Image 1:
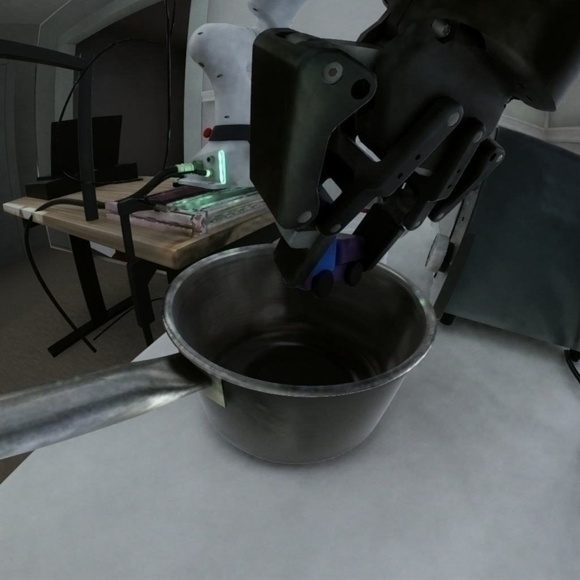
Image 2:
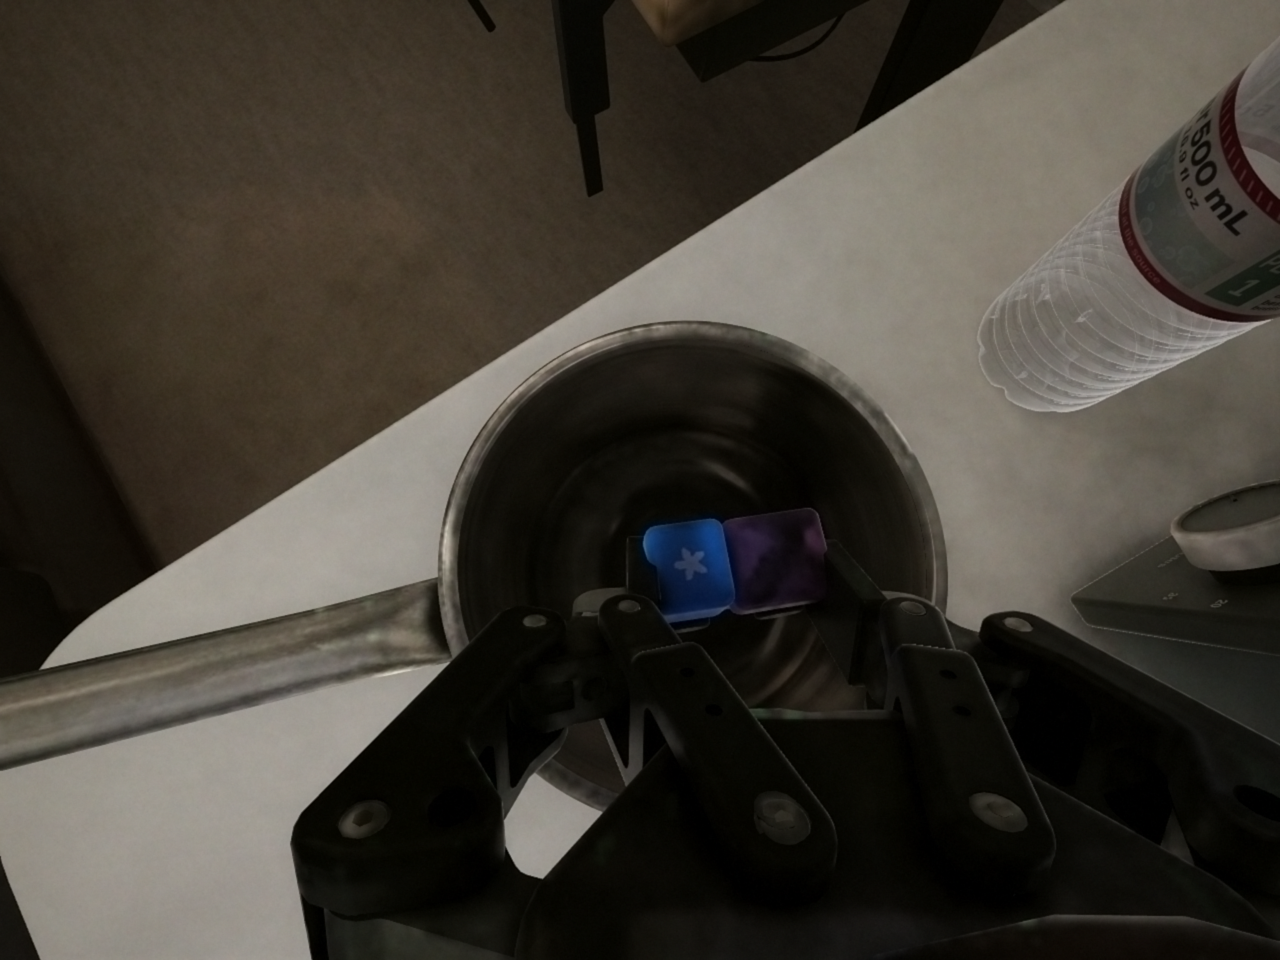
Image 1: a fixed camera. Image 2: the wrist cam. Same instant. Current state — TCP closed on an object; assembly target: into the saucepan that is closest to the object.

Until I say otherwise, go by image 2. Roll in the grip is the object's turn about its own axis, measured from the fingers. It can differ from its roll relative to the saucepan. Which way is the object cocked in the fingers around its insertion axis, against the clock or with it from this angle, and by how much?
Against the clock, 9.2°

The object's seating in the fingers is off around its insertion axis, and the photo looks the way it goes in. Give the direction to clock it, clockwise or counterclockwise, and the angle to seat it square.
clockwise, 9.2°

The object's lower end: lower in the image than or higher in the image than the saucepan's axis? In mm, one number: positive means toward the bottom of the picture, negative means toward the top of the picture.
+8.4

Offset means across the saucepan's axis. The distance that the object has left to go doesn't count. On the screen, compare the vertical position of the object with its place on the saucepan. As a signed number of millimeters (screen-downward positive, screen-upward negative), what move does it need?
-8.4 mm

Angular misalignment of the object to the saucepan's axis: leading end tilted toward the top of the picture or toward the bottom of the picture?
down

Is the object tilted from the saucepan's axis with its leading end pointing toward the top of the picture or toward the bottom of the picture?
down

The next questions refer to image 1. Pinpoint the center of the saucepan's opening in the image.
(301, 289)

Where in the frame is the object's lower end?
(322, 286)

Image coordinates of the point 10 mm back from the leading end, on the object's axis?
(323, 269)

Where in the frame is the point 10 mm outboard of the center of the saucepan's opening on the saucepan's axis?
(303, 273)

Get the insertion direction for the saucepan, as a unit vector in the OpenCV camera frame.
[-0.05, 0.88, 0.48]

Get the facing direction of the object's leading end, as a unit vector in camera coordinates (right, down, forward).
[-0.02, 0.94, 0.33]

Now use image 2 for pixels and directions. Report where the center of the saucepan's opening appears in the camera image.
(690, 554)

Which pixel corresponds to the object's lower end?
(719, 581)

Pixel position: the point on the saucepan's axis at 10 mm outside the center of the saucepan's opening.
(693, 551)

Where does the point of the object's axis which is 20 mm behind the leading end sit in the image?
(732, 566)

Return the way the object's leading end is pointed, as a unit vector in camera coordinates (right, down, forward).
[-0.05, 0.35, 0.93]

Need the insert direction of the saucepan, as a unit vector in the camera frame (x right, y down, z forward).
[0.02, 0.21, 0.98]

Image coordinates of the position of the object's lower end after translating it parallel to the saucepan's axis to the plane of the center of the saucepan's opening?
(718, 581)

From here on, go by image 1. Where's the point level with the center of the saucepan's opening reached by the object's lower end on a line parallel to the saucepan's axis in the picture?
(322, 292)

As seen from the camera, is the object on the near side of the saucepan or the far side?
near

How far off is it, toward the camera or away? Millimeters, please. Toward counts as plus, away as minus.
+1.0 mm

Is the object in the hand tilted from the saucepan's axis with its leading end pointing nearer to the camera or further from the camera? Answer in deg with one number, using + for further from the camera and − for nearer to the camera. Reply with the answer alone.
-9.1
